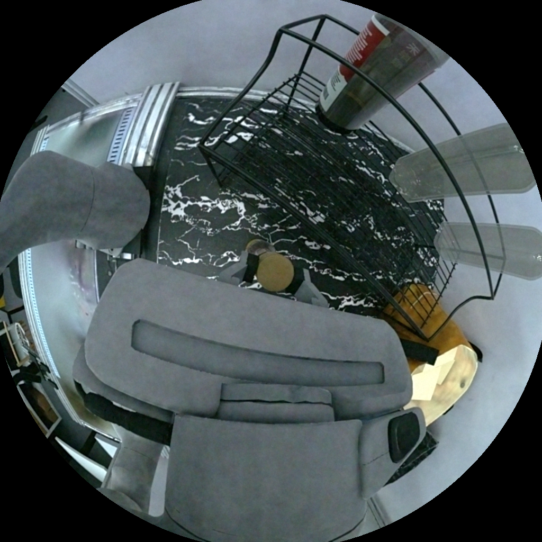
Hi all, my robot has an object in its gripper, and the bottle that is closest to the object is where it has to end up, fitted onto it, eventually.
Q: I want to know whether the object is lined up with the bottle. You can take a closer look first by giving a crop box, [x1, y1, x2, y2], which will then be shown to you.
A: [230, 200, 330, 300]
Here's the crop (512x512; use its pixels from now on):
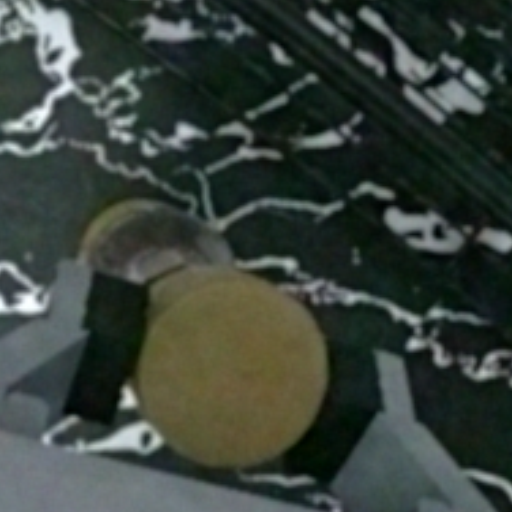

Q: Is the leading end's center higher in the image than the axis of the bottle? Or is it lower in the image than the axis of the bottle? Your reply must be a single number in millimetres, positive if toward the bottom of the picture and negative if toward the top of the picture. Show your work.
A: Leading end at (205, 350), bottle at (181, 316)
Gap along the axis ≈ 26.4 mm
Pushed straight on, it lands at (189, 328)
Its miss has a component of 11.3 px toward the bottom of the picture
Scale that way ≈ 4.97 px/mm
Offset = 11.3 / 4.97 = 2.3 mm
=> 2.3

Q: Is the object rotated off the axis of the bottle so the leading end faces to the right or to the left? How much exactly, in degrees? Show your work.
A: Leading end at (205, 350)
20 mm back along its center line: (227, 368)
If it were straight, that would be at (220, 372)
The difference has a component of 7.0 px to the right
At about 6.49 px/mm, that's 7.0 / 6.49 = 1.1 mm
Its back end leans asin(1.1 / 20) = 3° that way, so its leading end points to the left
=> left, 3 deg

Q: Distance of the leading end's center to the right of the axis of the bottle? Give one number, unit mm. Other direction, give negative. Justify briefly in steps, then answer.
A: Leading end at (205, 350), bottle at (181, 316)
Gap along the axis ≈ 26.4 mm
Pushed straight on, it lands at (189, 328)
Its miss has a component of 8.5 px to the right
Scale that way ≈ 5.02 px/mm
Offset = 8.5 / 5.02 = 1.7 mm
=> 1.7

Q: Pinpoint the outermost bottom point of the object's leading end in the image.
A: (205, 433)

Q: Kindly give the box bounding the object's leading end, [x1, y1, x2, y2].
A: [120, 265, 287, 432]

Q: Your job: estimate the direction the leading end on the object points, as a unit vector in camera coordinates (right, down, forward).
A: [-0.17, -0.15, 0.97]

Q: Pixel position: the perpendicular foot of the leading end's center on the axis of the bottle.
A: (195, 337)
